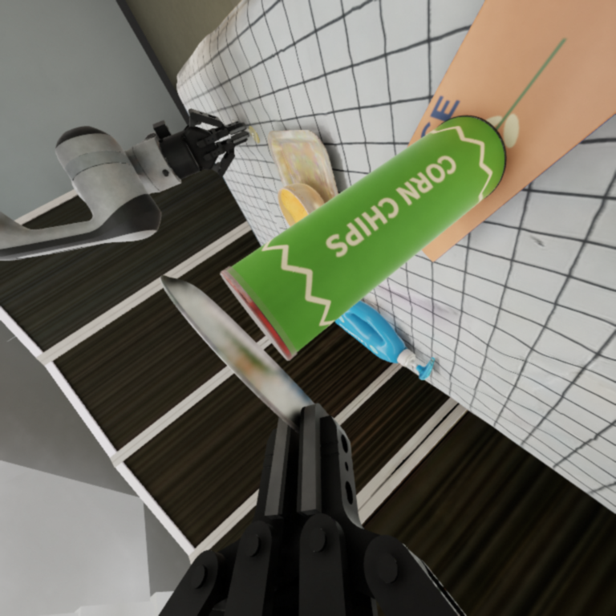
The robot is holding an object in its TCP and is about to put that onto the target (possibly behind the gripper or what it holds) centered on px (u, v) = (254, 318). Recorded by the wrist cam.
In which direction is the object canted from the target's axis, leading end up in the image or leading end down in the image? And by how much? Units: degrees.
6° up
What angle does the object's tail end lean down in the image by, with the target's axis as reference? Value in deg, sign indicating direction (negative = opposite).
6
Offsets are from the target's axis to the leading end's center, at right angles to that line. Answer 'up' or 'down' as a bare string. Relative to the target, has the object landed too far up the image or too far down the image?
down
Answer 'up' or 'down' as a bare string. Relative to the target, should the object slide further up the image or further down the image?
up
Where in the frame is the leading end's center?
(260, 349)
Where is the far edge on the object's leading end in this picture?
(259, 345)
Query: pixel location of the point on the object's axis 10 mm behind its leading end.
(249, 360)
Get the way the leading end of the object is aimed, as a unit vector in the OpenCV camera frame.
[0.69, -0.69, 0.21]
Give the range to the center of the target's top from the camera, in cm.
16.5 cm
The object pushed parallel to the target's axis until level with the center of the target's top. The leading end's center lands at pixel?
(271, 341)
